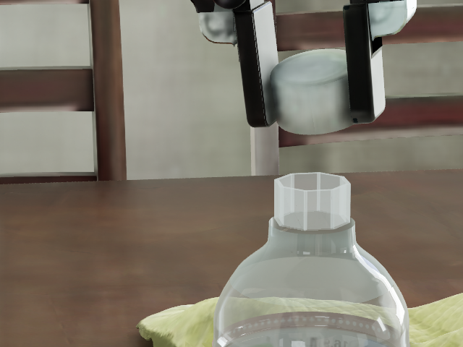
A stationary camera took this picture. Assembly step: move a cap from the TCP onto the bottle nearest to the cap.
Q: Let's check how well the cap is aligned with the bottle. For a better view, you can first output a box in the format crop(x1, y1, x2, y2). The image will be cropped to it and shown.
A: crop(240, 40, 440, 240)
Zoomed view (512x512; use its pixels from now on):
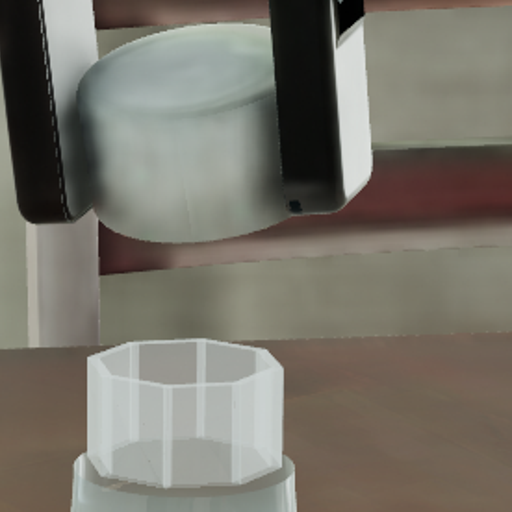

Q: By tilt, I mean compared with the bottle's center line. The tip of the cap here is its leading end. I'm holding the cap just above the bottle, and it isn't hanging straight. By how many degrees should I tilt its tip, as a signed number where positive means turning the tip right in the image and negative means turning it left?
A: -9°

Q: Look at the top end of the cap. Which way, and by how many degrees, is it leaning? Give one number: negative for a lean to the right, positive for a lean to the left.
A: +9°

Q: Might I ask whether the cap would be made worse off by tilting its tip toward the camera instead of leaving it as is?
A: No

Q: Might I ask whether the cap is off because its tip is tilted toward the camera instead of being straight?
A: No

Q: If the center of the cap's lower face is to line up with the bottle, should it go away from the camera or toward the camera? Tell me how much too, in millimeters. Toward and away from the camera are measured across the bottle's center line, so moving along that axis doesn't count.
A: Toward, 4 mm

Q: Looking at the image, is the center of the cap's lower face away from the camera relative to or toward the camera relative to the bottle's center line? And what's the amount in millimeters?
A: Away, 4 mm
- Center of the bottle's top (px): (184, 362)
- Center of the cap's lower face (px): (212, 190)
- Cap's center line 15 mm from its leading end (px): (194, 80)
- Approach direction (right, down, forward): [0.00, 0.97, 0.25]
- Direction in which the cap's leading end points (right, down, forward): [0.17, 0.88, 0.44]
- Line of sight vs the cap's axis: 65 degrees
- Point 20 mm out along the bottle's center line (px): (186, 206)
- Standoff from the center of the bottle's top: 21 mm
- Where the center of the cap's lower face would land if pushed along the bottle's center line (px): (210, 354)
